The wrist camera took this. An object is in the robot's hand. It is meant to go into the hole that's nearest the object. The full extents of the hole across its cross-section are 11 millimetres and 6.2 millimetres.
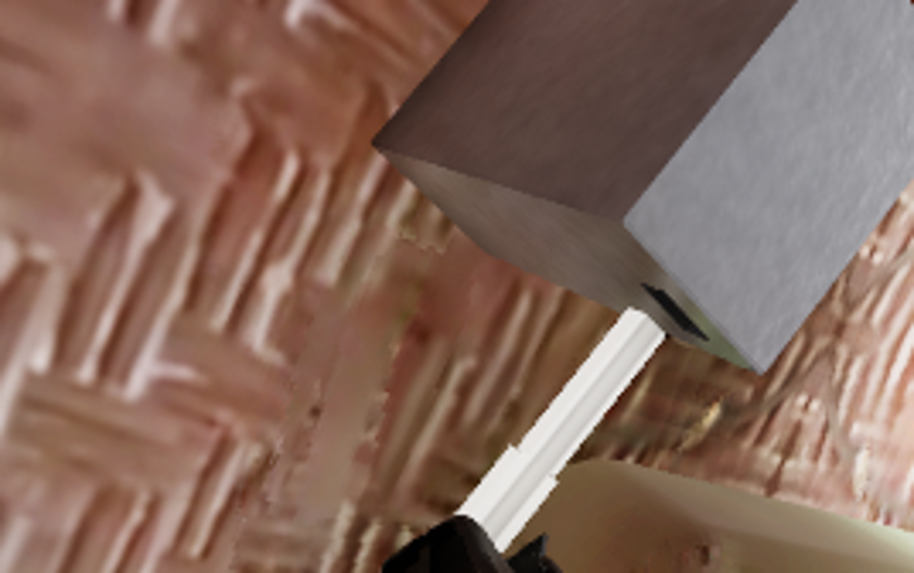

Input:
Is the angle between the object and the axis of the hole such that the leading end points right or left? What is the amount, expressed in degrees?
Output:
Right, 0.4 deg
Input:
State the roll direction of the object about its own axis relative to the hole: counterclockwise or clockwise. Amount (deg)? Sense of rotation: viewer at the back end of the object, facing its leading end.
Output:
Hard to tell from this view: probably between 23.0 deg clockwise and 5.0 deg counterclockwise. I'd look again from closer, or from another side.
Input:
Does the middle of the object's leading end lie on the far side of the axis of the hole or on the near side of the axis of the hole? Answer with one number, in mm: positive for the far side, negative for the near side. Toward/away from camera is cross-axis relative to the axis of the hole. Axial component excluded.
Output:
5.7
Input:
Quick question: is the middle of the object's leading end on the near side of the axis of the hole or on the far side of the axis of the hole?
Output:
Far side
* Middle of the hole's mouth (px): [675, 312]
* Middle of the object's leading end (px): [648, 320]
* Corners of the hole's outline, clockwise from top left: [636, 280], [664, 291], [713, 343], [684, 331]
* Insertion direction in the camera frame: [0.62, -0.78, 0.11]
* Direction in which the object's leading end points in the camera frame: [0.62, -0.78, 0.10]
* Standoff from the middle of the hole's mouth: 1.8 mm
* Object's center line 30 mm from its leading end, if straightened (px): [506, 501]
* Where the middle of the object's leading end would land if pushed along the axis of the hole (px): [656, 309]
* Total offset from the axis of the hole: 6.0 mm
